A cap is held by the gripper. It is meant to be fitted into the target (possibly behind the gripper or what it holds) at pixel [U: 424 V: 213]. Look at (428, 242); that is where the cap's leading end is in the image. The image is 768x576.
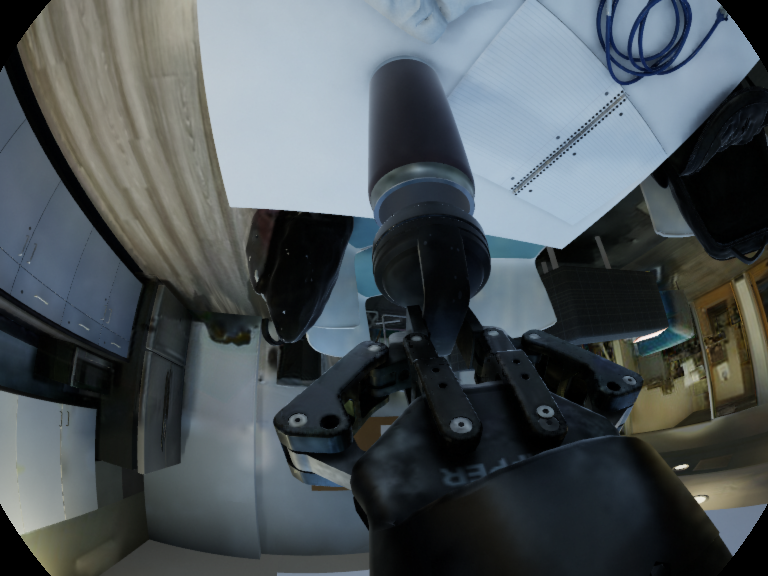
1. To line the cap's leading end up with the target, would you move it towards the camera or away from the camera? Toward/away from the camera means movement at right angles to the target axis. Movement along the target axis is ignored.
away
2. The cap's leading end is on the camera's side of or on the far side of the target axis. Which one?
camera's side
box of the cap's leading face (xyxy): [378, 201, 477, 274]
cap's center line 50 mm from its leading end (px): (436, 300)
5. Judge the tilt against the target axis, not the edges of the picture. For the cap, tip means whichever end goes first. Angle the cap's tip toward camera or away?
toward
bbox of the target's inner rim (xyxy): [378, 181, 469, 238]
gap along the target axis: 29.6 mm
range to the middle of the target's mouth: 23.4 cm
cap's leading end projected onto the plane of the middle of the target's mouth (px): (424, 209)
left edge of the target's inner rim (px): (379, 219)
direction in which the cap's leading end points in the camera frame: [0.01, -0.78, 0.62]
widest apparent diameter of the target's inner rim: 92 px
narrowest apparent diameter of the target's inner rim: 56 px
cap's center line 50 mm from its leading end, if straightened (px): (436, 309)
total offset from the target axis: 5.5 mm
